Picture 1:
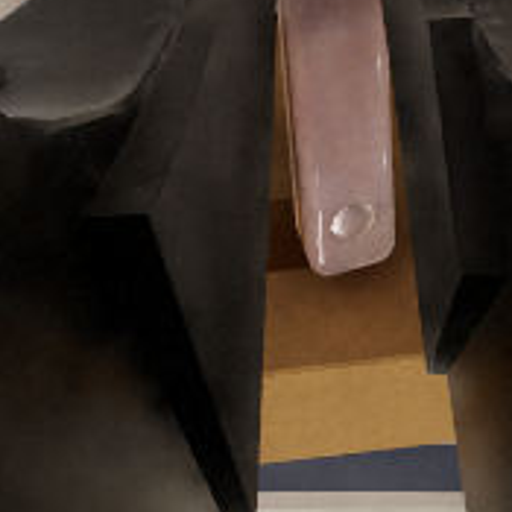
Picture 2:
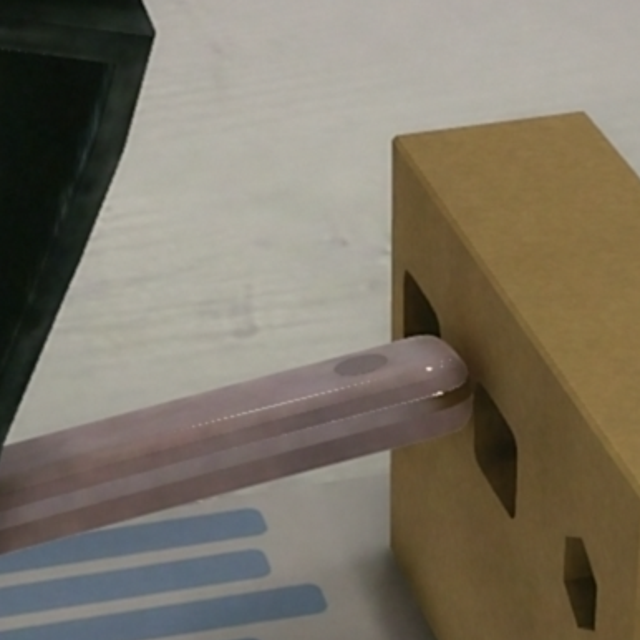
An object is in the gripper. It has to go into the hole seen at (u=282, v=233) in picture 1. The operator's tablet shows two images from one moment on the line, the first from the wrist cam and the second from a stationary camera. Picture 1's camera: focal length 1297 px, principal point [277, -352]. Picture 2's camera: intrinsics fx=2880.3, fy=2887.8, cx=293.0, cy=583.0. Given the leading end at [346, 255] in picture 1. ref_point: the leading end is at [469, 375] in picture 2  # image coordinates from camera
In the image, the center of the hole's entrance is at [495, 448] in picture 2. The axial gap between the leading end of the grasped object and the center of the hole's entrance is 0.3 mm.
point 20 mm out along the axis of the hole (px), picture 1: [268, 144]
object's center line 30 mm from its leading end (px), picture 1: [336, 85]
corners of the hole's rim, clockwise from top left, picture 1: [230, 204], [330, 193], [338, 264], [232, 276]
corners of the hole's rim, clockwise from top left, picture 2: [475, 372], [518, 439], [515, 526], [473, 458]
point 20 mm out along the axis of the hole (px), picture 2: [310, 477]
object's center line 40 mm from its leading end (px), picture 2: [104, 471]
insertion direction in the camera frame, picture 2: [0.97, -0.16, 0.21]
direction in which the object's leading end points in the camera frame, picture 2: [0.96, -0.26, 0.09]
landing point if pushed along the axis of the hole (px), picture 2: [471, 374]
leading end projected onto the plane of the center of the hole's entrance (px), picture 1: [346, 256]
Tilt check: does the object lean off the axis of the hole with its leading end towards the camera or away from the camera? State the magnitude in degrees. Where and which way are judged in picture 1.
towards, 8°
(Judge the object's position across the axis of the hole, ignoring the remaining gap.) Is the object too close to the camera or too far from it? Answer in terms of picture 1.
Too close
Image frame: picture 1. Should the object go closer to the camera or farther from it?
Farther
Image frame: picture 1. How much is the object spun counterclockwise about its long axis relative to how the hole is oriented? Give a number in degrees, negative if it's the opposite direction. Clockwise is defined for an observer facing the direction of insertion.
13
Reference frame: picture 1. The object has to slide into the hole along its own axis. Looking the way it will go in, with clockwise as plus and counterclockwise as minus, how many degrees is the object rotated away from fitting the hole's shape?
-13°
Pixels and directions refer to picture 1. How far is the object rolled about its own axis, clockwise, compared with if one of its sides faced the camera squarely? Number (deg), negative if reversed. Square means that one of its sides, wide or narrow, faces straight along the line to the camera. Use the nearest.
-15
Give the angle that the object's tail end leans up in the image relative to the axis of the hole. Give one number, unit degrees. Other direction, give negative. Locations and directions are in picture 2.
-6
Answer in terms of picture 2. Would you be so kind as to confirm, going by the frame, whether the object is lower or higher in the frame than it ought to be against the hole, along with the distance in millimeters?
Higher, 8.1 mm
